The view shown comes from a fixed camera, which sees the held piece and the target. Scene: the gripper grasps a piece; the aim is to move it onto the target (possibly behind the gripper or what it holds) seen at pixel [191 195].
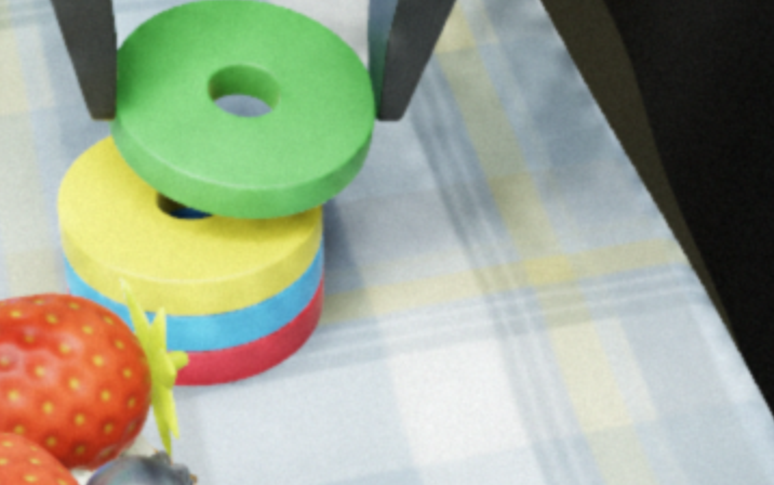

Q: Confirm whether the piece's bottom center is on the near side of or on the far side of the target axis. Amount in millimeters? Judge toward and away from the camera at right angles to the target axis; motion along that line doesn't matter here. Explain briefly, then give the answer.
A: Bottom at x=241, y=122, target at x=191, y=195
Gap along the axis ≈ 10.1 mm
Pushed straight on, it lands at x=242, y=168
Its miss has a component of 25.6 px to the far side
Scale that way ≈ 3.71 px/mm
Offset = 25.6 / 3.71 = 6.9 mm
Answer: Far side, 6.9 mm
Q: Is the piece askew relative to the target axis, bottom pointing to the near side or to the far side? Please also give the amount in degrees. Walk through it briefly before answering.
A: If it were straight, the piece would be seen about 52° from end-on
It's seen about 44° from end-on
Its tail end leans 52 - 44 = 8° to the near side, so its bottom points to the far side
Answer: Far side, 8°
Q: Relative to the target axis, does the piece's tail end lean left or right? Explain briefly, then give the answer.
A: Bottom at x=241, y=122
10 mm back along its center line: x=246, y=80
If it were straight, that would be at x=239, y=73
The difference has a component of 6.3 px right
At about 6.14 px/mm, that's 6.3 / 6.14 = 1.0 mm
Its tail end leans asin(1.0 / 10) = 6° that way, so its bottom points left
Answer: Right
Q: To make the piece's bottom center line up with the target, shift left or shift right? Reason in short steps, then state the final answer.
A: Bottom at x=241, y=122, target at x=191, y=195
Gap along the axis ≈ 10.1 mm
Pushed straight on, it lands at x=242, y=168
Its miss has a component of 53.0 px right
Scale that way ≈ 5.97 px/mm
Offset = 53.0 / 5.97 = 8.9 mm
Answer: Left
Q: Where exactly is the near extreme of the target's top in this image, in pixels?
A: x=193, y=282
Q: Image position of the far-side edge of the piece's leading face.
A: x=238, y=30
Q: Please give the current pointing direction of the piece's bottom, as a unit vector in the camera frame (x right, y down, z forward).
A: [-0.24, 0.59, 0.77]
